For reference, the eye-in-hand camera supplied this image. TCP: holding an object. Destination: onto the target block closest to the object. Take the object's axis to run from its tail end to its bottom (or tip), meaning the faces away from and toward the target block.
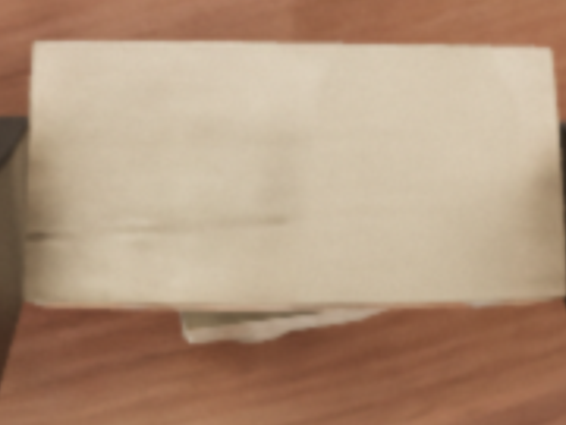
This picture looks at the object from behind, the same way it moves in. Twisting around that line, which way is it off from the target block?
Clockwise.

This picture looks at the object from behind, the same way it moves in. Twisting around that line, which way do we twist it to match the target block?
Counterclockwise.

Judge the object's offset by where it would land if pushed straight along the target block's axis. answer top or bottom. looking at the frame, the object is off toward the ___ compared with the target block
top

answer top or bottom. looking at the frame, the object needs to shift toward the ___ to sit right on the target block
bottom

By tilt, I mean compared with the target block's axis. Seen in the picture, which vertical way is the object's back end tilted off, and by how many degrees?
Down, 2°
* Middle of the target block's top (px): (289, 199)
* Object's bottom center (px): (290, 191)
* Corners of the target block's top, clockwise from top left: (152, 101), (384, 70), (426, 298), (184, 336)
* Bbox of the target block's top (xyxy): [152, 70, 426, 336]
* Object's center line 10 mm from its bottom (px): (299, 177)
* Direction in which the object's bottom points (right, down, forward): [0.03, 0.26, 0.96]

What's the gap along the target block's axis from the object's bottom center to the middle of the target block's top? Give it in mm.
Unclear from nearly end-on: about 0 to 7 mm. A look from the side would help.
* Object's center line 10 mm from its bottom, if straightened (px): (299, 174)
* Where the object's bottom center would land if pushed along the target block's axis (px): (288, 194)
